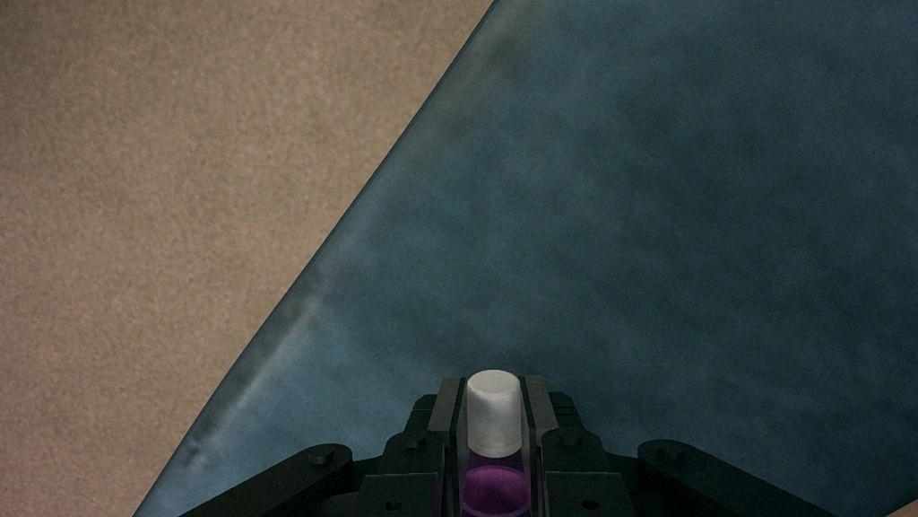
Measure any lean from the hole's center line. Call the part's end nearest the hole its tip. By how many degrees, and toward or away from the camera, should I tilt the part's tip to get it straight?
5 degrees, toward the camera.
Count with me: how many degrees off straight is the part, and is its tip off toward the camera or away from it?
5 degrees, away from the camera.
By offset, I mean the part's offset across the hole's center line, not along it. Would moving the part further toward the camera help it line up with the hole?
Yes
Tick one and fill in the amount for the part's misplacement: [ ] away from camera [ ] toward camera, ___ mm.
Away from camera, 4 mm
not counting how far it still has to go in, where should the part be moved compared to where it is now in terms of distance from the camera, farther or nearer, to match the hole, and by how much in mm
nearer, 4 mm
